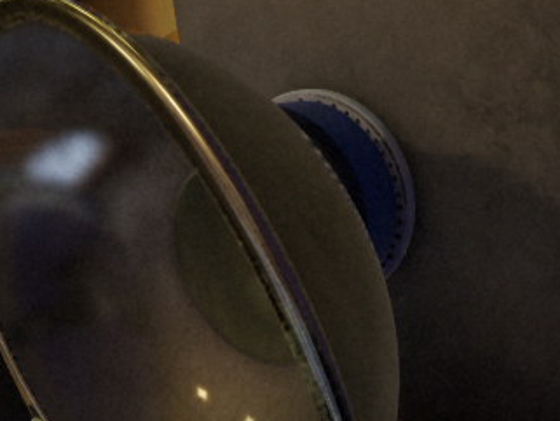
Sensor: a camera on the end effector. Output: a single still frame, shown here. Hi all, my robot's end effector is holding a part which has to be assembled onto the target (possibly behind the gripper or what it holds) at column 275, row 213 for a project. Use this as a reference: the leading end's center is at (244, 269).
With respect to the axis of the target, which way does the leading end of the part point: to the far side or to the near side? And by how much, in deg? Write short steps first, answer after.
Leading end at (244, 269)
50 mm back along its center line: (137, 328)
If it were straight, that would be at (135, 326)
The difference has a component of 0.3 px to the near side
At about 1.29 px/mm, that's 0.3 / 1.29 = 0.2 mm
Its tail end leans asin(0.2 / 50) = 0° that way
Answer: 0°
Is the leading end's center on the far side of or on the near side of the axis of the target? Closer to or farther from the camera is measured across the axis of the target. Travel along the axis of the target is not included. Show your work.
Leading end at (244, 269), target at (275, 213)
Gap along the axis ≈ 35.4 mm
Pushed straight on, it lands at (301, 240)
Its miss has a component of 13.3 px to the near side
Scale that way ≈ 1.67 px/mm
Offset = 13.3 / 1.67 = 8.0 mm
Answer: near side
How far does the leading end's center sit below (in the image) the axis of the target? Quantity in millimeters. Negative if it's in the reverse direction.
15.4
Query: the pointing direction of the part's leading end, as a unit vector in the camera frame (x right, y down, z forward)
[0.60, -0.43, 0.68]
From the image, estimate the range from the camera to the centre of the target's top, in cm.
20.8 cm
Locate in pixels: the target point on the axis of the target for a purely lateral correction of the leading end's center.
(215, 238)
